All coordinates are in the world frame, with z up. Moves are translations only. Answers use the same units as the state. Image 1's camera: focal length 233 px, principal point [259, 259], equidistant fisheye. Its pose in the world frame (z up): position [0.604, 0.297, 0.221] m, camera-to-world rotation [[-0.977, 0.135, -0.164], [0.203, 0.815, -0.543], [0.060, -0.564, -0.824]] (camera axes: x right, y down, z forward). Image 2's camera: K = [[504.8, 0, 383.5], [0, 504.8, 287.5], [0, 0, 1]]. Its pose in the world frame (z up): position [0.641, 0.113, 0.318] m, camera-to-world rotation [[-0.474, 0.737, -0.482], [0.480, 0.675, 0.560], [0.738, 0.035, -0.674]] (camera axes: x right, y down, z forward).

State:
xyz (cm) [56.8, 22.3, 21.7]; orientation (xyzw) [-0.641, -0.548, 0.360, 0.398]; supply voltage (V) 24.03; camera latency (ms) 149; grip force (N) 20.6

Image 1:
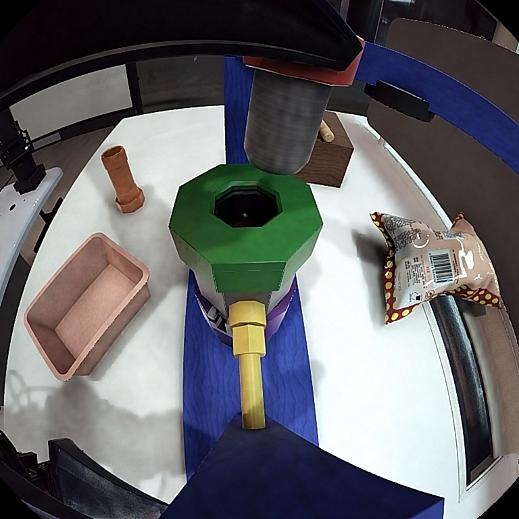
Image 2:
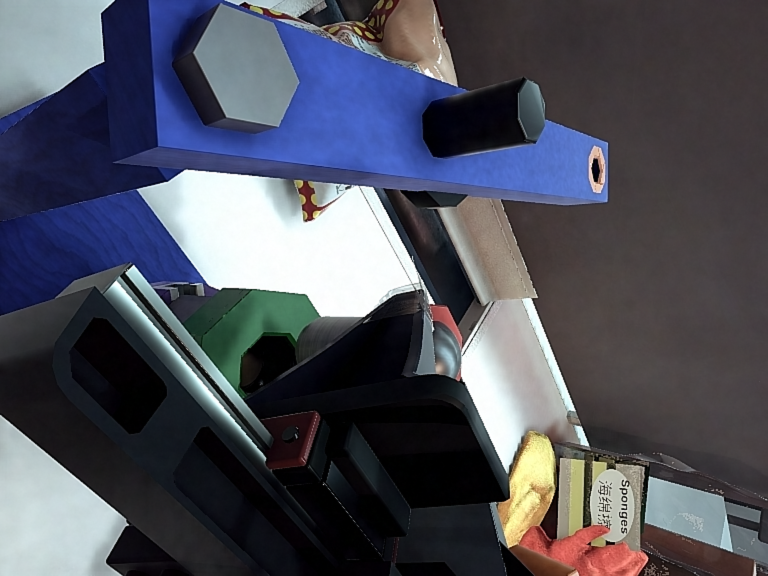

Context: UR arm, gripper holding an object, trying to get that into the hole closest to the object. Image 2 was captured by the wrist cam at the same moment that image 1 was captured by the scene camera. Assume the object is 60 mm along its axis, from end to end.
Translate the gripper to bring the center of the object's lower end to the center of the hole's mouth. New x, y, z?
[57.9, 22.5, 19.9]

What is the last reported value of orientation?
[-0.641, -0.548, 0.360, 0.398]
